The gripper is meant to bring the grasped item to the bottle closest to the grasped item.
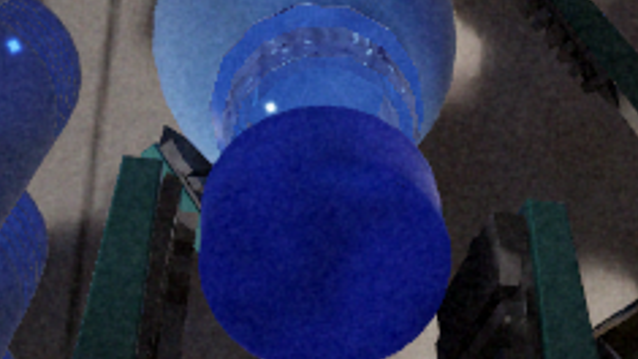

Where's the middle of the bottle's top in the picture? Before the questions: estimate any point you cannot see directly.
(323, 144)
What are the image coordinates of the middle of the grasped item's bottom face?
(319, 214)
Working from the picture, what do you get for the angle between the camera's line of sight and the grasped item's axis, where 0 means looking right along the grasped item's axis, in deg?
30
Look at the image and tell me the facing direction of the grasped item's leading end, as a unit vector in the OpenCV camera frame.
[0.01, -0.42, 0.91]
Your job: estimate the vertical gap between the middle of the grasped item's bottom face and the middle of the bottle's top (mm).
11.0
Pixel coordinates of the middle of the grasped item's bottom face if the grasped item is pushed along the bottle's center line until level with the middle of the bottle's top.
(315, 182)
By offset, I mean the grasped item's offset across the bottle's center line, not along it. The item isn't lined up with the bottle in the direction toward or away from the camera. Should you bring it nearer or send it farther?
Nearer
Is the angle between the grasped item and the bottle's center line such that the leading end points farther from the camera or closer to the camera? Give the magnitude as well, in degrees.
7 degrees closer
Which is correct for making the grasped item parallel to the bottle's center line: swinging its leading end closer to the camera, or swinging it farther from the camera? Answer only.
Farther
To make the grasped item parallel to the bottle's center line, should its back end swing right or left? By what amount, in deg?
2 degrees right
